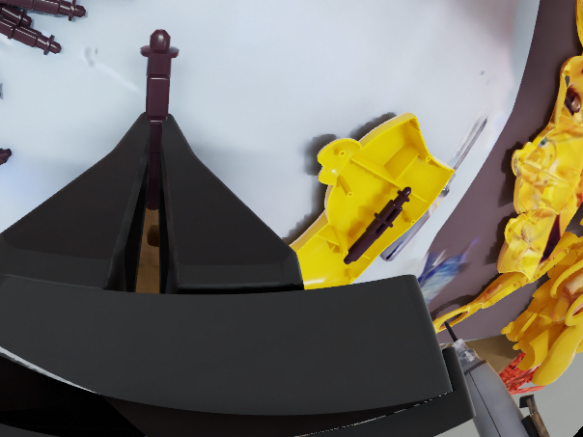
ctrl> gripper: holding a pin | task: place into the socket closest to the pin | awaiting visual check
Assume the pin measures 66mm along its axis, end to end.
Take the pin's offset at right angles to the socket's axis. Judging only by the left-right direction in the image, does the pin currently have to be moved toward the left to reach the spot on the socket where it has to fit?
No
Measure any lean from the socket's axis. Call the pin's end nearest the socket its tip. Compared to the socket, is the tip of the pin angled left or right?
Right.
